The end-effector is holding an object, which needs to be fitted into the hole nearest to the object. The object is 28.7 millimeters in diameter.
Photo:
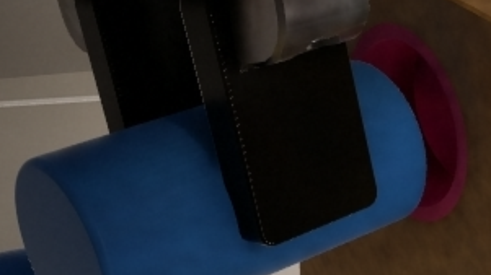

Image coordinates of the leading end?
(374, 139)
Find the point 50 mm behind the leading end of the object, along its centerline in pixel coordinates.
(108, 237)
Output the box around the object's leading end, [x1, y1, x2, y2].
[324, 58, 429, 218]
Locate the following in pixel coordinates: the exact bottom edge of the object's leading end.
(402, 218)
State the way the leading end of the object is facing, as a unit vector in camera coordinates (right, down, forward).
[0.72, -0.33, 0.62]
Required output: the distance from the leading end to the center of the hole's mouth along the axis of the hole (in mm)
5 mm
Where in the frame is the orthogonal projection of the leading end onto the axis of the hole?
(378, 131)
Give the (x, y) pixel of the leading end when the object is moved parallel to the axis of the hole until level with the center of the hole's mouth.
(400, 132)
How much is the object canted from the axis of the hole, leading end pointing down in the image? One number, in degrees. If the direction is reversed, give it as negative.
-3
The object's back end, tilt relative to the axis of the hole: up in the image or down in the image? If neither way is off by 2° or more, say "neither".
Down
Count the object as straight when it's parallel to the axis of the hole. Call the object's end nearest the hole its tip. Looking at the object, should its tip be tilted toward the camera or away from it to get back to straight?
toward
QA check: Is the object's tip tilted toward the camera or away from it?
The tip is tilted 3° away from the camera.
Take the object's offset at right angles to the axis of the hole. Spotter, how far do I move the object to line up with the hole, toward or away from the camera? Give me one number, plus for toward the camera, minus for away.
+2 mm
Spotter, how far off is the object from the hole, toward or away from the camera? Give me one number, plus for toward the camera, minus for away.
-2 mm
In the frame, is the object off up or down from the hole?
down
